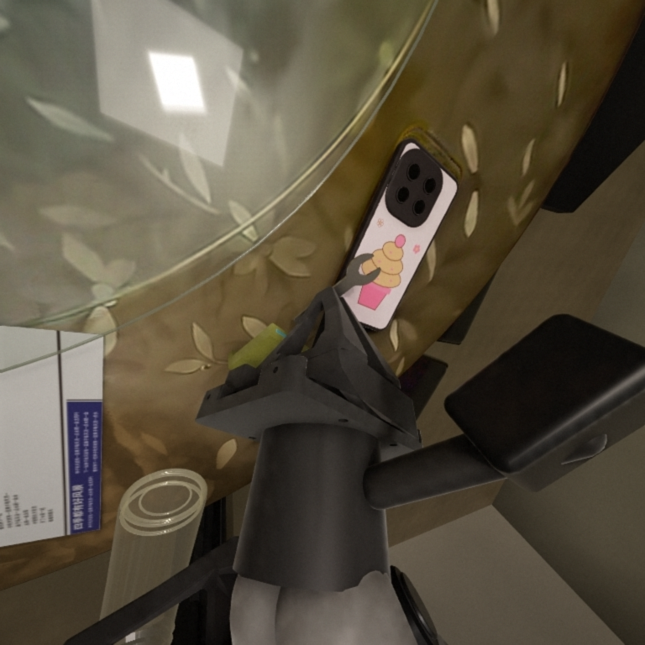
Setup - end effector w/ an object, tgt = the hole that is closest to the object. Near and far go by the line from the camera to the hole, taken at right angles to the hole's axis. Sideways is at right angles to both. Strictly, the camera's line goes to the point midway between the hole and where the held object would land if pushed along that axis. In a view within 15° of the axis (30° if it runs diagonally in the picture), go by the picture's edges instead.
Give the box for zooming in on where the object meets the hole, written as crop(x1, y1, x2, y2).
crop(230, 290, 330, 390)
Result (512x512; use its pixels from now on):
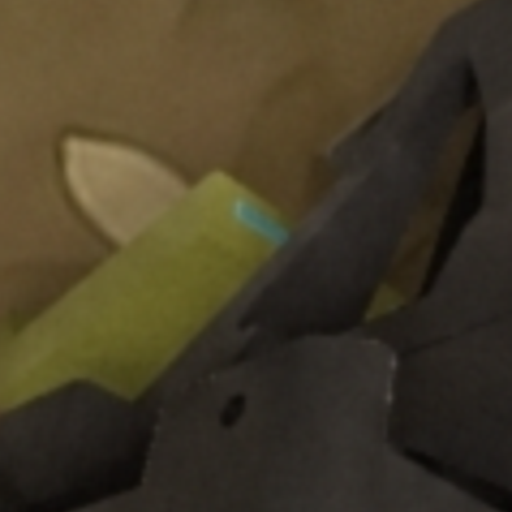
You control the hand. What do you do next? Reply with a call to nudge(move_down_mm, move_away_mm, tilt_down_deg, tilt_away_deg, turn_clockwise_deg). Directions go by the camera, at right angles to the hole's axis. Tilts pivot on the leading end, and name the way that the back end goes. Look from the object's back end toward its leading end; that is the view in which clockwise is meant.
nudge(0.3, -7.7, 0, -7, 9)
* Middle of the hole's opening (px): [269, 228]
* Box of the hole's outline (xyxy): [239, 203, 297, 253]
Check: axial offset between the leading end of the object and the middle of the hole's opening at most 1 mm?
No
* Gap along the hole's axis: 11.3 mm
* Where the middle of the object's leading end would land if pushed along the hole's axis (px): [289, 210]
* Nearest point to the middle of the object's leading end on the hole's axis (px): [318, 190]
